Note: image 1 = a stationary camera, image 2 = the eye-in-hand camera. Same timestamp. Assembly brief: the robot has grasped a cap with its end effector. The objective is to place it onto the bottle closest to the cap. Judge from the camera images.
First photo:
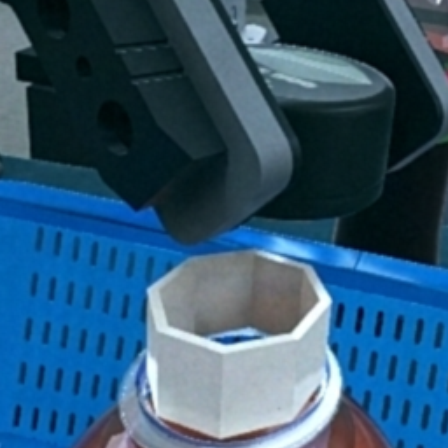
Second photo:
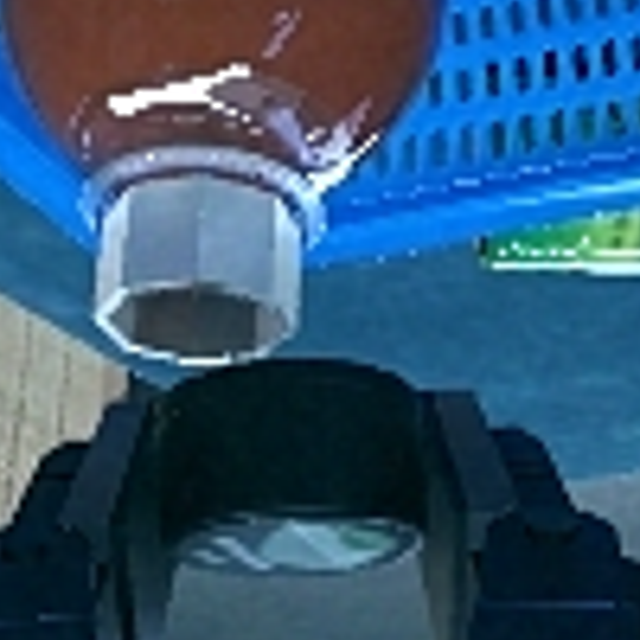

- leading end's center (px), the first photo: (282, 176)
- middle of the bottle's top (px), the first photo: (241, 295)
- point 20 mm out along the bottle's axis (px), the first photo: (248, 169)
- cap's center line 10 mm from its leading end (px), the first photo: (290, 114)
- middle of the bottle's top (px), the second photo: (195, 325)
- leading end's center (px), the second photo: (288, 407)
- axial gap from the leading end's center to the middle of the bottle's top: 12.9 mm
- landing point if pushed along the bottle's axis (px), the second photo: (292, 306)
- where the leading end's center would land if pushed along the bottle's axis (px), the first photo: (277, 249)
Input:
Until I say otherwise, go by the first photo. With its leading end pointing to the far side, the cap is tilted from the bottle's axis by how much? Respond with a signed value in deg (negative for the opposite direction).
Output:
-2
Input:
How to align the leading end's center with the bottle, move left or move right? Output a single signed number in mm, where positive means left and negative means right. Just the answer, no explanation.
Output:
4.7
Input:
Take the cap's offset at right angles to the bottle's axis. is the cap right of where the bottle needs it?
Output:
yes
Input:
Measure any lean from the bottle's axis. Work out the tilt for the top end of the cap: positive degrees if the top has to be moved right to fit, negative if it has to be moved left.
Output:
-3°
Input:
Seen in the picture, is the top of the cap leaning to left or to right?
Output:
right
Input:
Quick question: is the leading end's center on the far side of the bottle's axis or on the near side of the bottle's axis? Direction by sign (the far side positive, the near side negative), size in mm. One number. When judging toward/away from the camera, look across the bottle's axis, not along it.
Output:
12.7
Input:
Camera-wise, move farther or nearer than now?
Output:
Nearer
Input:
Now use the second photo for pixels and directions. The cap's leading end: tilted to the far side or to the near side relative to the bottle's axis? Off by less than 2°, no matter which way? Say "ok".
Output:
ok
